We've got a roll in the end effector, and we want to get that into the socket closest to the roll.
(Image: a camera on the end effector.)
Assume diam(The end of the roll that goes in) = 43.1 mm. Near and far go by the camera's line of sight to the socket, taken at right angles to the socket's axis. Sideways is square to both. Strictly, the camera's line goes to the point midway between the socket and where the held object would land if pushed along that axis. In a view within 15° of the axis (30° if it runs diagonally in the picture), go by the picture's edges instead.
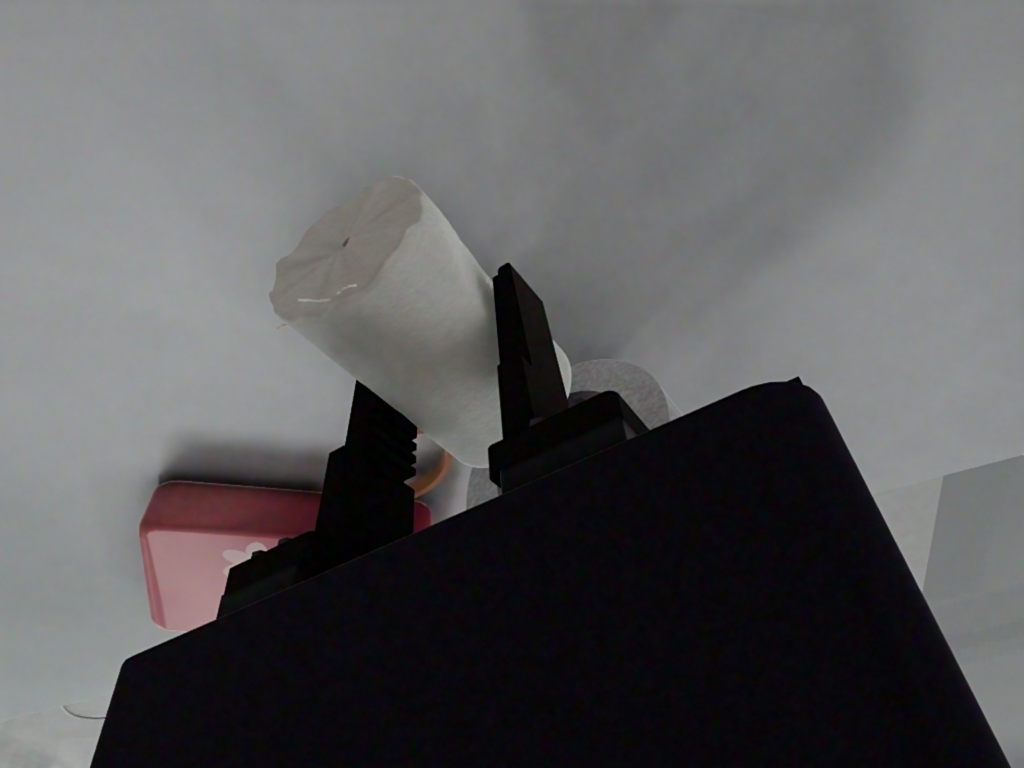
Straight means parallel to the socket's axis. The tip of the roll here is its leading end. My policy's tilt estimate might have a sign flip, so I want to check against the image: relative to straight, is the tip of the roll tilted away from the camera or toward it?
The tip is tilted away from the camera.
